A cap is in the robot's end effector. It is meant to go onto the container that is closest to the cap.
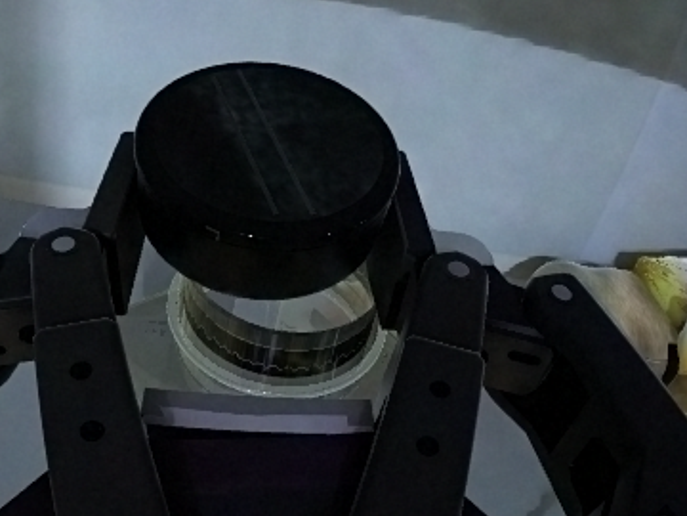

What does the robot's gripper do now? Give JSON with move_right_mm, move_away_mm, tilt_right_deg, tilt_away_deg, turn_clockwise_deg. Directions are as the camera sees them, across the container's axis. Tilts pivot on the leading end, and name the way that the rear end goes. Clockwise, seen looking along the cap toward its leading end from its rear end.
{"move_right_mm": 8.6, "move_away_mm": -3.5, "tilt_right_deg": -1, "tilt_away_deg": 11, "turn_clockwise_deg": 0}
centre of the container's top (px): (288, 258)
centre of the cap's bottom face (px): (260, 199)
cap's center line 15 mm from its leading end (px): (267, 149)
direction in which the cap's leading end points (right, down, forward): [-0.14, 0.69, 0.71]
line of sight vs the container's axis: 50 degrees
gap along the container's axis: 12.7 mm
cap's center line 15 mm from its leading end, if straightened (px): (268, 141)
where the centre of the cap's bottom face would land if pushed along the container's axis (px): (253, 242)
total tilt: 11 degrees
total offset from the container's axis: 9.3 mm
